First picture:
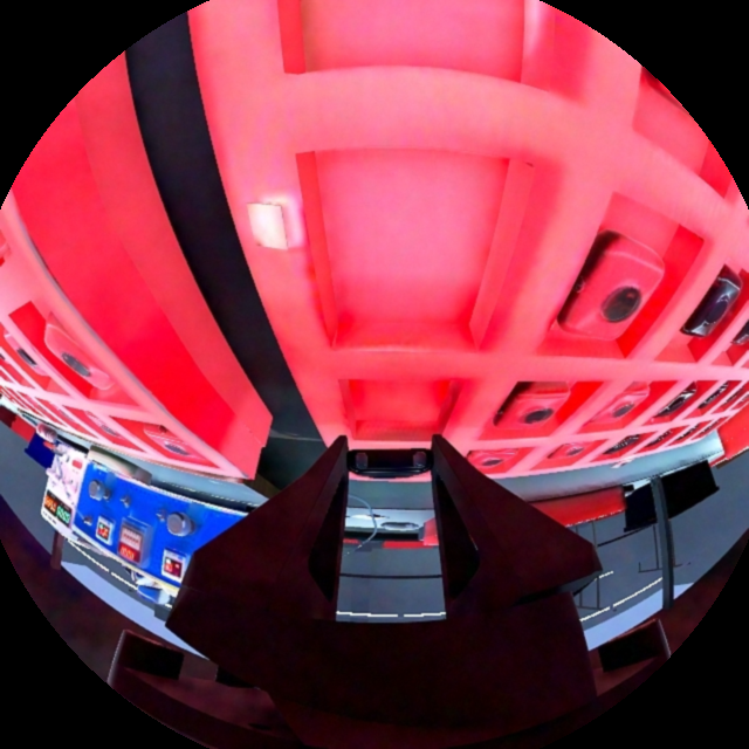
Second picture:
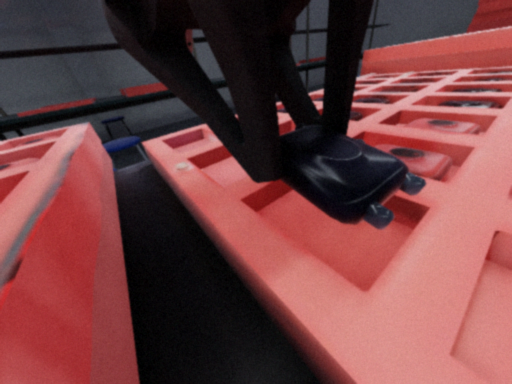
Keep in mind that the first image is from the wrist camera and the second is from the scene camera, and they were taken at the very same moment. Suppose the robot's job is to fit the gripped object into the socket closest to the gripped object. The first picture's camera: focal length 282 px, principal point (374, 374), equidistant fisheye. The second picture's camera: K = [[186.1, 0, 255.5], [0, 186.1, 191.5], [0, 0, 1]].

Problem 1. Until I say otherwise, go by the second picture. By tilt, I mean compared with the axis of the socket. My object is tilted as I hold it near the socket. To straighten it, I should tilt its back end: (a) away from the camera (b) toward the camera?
a

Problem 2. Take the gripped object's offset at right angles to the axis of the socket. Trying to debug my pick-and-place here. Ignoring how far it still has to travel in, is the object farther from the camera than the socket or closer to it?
Closer

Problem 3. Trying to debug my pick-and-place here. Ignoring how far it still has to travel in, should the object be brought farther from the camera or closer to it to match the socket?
Farther

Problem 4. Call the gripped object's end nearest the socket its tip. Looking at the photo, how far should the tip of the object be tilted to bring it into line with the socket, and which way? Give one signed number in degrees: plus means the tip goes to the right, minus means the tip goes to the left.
12°

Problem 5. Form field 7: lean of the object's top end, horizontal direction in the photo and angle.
Right, 12°

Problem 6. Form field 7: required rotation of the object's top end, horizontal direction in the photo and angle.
Left, 12°
